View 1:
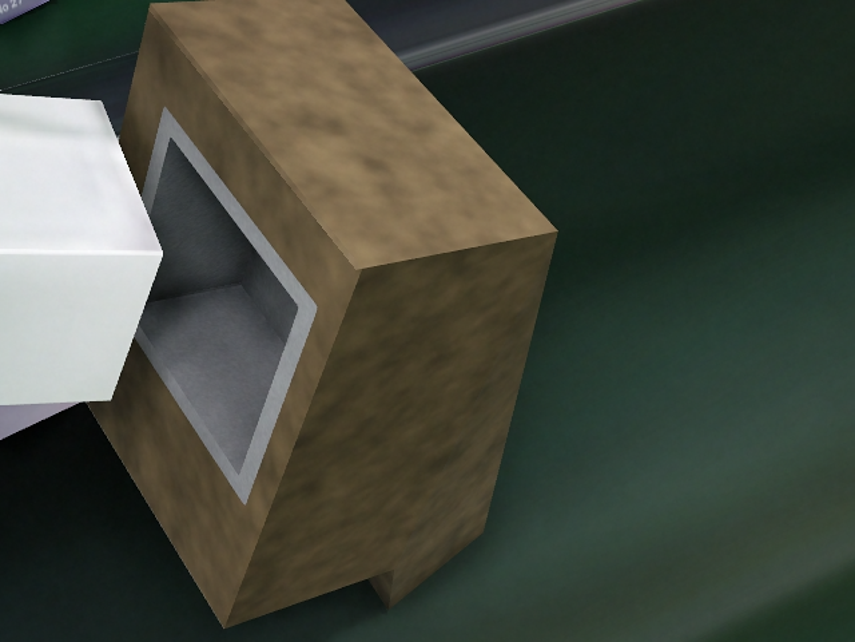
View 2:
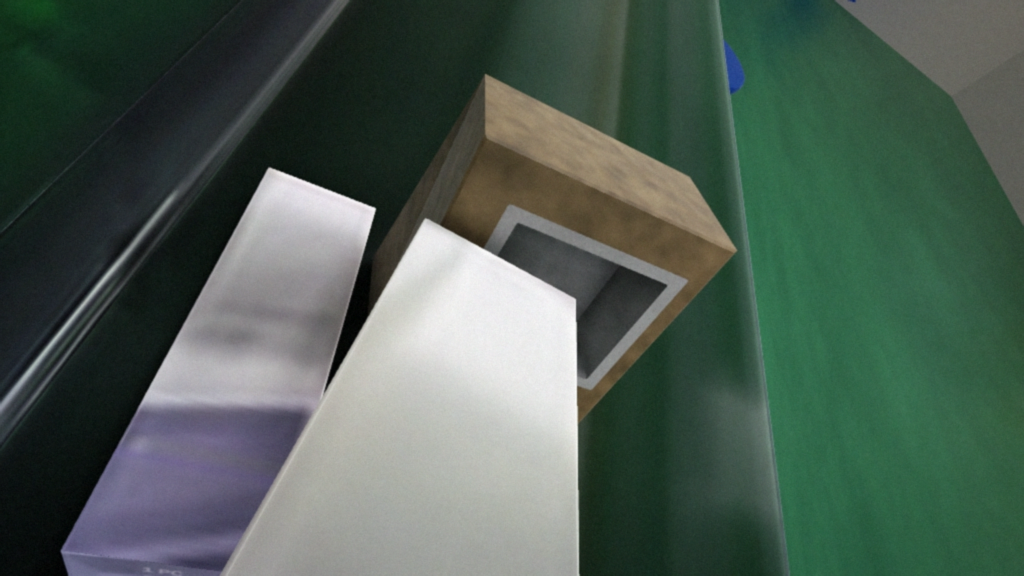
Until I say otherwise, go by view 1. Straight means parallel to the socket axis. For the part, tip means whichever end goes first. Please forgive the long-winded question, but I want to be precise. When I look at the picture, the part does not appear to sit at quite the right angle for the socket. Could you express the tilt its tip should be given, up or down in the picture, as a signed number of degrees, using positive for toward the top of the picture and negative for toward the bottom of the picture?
+9.5°

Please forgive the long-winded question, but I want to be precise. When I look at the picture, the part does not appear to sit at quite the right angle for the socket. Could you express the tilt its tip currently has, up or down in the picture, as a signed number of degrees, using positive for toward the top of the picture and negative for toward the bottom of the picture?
-9.5°

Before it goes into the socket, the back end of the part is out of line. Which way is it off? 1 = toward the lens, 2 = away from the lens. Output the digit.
2

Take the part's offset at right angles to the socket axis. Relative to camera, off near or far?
Far

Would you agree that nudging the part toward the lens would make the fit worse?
No

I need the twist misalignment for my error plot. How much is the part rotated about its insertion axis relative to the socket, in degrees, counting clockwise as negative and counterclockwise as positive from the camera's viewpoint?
-2.1°

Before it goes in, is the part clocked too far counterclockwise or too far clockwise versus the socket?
clockwise

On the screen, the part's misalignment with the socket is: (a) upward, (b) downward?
(a) upward

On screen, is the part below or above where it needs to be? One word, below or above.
above

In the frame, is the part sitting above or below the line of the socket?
Above
